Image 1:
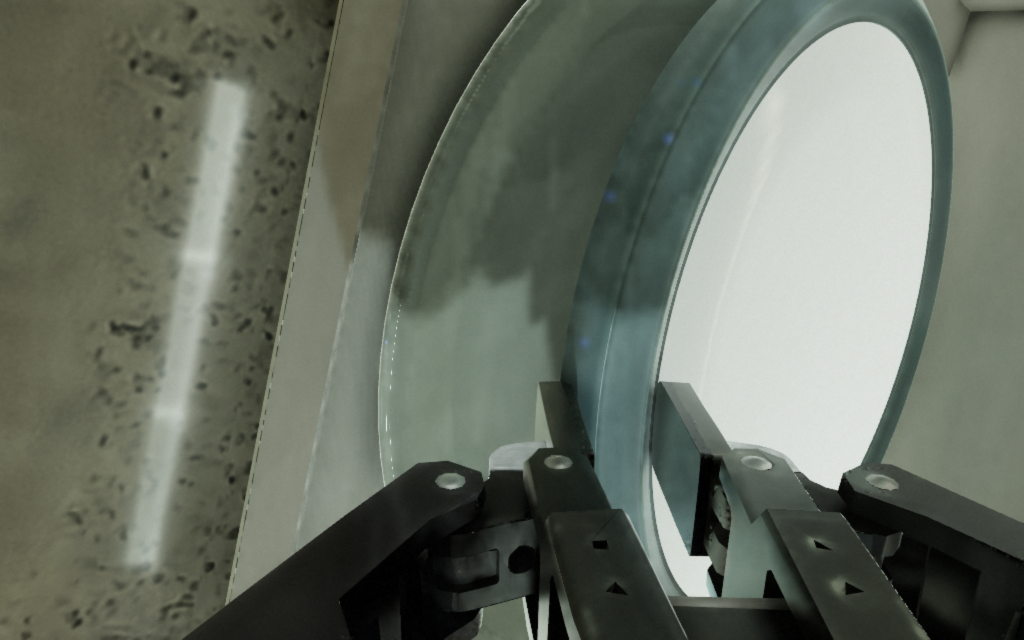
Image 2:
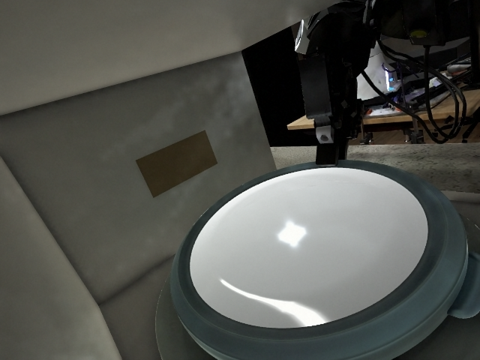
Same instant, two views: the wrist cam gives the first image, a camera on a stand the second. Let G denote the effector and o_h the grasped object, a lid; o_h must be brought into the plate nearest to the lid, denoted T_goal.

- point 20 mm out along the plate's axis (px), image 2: [295, 232]
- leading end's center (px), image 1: [784, 309]
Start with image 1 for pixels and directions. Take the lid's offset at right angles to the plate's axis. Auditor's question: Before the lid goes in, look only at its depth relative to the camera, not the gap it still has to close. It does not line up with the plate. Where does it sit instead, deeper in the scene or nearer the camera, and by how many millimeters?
Deeper in the scene, 1.6 mm
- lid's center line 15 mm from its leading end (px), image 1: [829, 319]
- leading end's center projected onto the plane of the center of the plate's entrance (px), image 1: [732, 293]
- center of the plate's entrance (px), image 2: [301, 251]
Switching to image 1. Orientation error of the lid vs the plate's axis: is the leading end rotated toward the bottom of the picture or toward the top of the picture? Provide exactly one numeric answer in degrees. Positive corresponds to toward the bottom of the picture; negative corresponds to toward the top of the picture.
+3.8
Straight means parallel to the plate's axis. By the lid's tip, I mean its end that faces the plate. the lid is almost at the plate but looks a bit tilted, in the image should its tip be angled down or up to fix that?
its tip should be angled up.
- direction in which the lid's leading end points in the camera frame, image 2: [0.34, 0.85, 0.41]
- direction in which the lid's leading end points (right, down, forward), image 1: [-0.70, -0.23, 0.68]
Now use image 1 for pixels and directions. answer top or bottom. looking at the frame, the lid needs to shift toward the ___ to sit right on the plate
bottom
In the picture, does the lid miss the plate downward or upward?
It misses upward in the picture.
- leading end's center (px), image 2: [302, 236]
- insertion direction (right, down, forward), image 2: [0.32, 0.89, 0.32]
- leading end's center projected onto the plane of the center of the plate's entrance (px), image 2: [307, 256]
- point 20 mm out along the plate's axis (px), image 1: [771, 335]
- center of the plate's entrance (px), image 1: [720, 318]
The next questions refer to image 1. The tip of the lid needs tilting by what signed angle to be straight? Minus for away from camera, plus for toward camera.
-4.4°
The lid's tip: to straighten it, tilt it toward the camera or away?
Away, by 4.4°.
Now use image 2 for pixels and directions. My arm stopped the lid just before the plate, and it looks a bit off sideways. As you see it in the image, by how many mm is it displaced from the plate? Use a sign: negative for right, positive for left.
-4.4 mm
